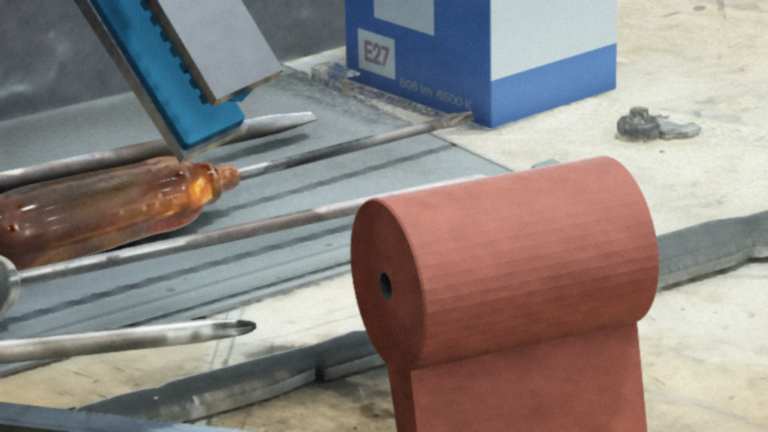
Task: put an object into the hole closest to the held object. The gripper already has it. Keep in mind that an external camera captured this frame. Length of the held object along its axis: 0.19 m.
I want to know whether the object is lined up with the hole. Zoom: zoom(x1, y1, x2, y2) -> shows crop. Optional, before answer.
zoom(40, 42, 430, 432)
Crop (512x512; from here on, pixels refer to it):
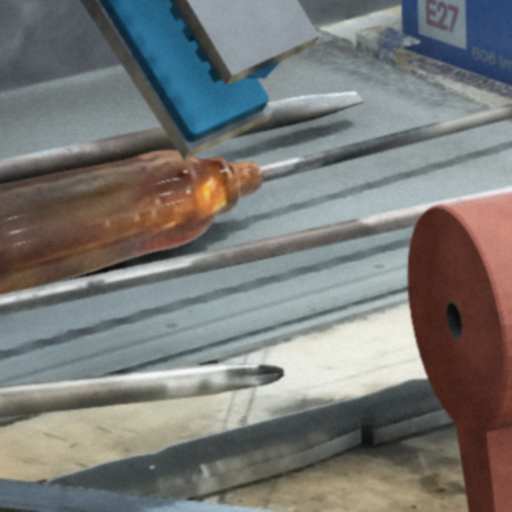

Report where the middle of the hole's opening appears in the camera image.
(454, 320)

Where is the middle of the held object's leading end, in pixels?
(284, 372)

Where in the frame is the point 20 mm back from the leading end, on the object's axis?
(171, 383)

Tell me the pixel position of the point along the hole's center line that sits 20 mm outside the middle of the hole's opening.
(348, 341)

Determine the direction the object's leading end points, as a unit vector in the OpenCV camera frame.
[0.92, -0.08, 0.40]

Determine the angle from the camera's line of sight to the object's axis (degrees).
70

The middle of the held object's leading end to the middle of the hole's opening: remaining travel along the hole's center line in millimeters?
33.0 mm

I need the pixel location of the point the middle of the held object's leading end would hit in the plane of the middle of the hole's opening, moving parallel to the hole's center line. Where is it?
(460, 335)

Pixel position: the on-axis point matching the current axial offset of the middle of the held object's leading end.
(278, 355)

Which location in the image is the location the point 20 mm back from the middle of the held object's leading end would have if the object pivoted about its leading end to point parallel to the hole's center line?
(173, 394)

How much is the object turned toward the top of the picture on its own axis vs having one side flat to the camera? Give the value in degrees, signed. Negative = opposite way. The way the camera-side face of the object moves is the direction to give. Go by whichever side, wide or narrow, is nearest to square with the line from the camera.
-7

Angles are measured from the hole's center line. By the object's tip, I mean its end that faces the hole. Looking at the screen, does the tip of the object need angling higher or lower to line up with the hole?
Higher

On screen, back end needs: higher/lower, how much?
Lower, 5°

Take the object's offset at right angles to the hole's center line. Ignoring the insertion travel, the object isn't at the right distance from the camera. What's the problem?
It's too close to the camera.

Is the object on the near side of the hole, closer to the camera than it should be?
Yes

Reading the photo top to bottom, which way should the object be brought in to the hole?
Toward the top
